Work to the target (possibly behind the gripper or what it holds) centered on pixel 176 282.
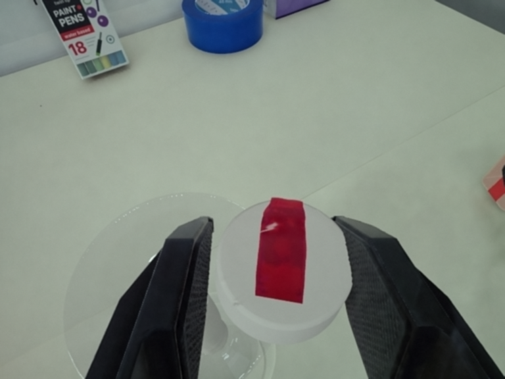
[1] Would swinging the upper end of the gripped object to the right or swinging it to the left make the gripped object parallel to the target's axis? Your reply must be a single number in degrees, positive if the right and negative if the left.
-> -3
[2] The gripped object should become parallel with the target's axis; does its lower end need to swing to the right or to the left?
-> Right
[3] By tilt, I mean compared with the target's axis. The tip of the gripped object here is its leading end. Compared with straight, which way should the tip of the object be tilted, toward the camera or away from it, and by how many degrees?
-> Toward the camera, 2°
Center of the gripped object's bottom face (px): (280, 274)
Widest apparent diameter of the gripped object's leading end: 132 px
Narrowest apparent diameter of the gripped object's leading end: 125 px
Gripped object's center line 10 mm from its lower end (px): (283, 261)
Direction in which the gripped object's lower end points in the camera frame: [-0.03, 0.56, 0.83]
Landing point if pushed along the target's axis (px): (280, 276)
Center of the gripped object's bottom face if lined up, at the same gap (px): (174, 279)
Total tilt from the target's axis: 4 degrees
